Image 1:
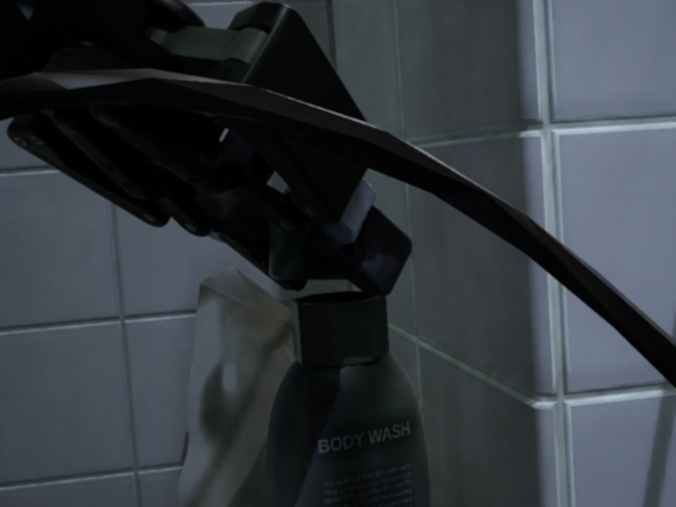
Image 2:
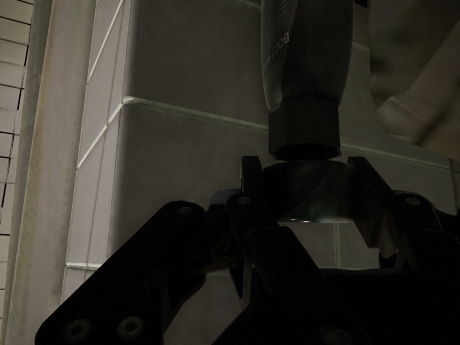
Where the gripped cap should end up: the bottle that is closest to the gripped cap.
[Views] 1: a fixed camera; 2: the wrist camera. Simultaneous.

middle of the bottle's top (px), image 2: [305, 154]
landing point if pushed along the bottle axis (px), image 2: [305, 150]
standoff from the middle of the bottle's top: 6.5 mm
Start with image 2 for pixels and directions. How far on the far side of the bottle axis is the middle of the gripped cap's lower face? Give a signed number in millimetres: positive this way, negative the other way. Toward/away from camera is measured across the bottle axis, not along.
-5.5
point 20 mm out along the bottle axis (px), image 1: [333, 236]
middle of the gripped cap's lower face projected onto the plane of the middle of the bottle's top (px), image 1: [326, 299]
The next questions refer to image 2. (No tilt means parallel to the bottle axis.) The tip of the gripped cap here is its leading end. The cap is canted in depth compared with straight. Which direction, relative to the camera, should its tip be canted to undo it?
Away from the camera
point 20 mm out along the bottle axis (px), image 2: [307, 200]
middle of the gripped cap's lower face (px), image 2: [306, 165]
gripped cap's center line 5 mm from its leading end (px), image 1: [325, 264]
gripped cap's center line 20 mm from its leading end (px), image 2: [307, 214]
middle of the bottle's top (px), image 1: [337, 297]
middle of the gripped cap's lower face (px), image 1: [325, 279]
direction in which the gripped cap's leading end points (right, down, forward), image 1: [-0.02, 1.00, -0.01]
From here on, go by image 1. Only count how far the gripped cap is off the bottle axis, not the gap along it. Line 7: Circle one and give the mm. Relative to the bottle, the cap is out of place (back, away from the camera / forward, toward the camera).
Forward, toward the camera, 4.3 mm
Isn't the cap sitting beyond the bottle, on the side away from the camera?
No
